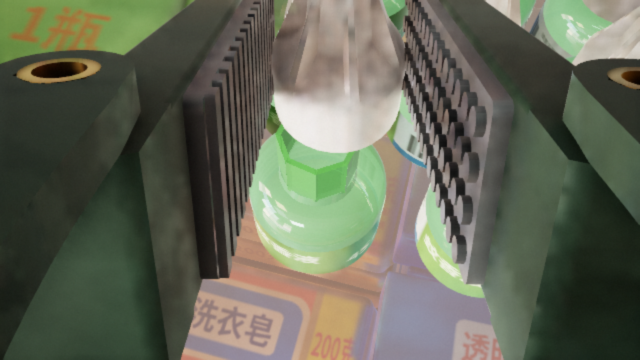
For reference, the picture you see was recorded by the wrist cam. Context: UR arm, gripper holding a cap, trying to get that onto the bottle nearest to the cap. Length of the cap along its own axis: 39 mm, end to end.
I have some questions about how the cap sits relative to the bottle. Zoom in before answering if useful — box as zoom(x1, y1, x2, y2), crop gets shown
zoom(170, 0, 510, 340)
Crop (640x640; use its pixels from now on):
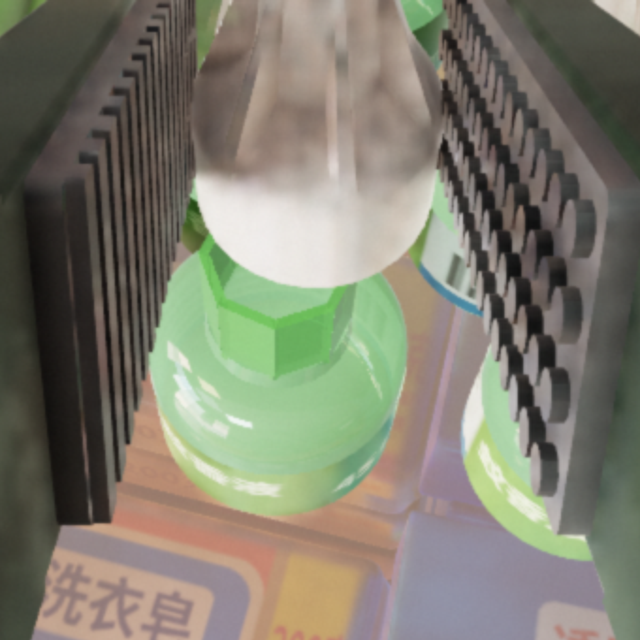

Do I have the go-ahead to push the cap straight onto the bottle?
No. Shift the cap 4.0 mm to the left and 2.8 mm away from the viewer. Then guide it straight on.

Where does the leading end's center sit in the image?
(314, 183)

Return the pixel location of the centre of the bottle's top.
(279, 256)

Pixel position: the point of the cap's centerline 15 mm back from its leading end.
(317, 105)

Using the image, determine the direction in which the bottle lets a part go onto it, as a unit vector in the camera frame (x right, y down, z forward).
[-0.01, 0.43, 0.90]

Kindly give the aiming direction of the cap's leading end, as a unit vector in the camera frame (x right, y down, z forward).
[0.01, 0.41, 0.91]

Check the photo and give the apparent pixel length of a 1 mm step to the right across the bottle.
7.5

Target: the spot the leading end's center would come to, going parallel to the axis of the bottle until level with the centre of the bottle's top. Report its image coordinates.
(308, 276)

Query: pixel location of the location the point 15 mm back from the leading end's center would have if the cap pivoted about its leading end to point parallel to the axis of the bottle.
(319, 102)

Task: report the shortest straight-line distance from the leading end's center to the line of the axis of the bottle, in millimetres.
4.9
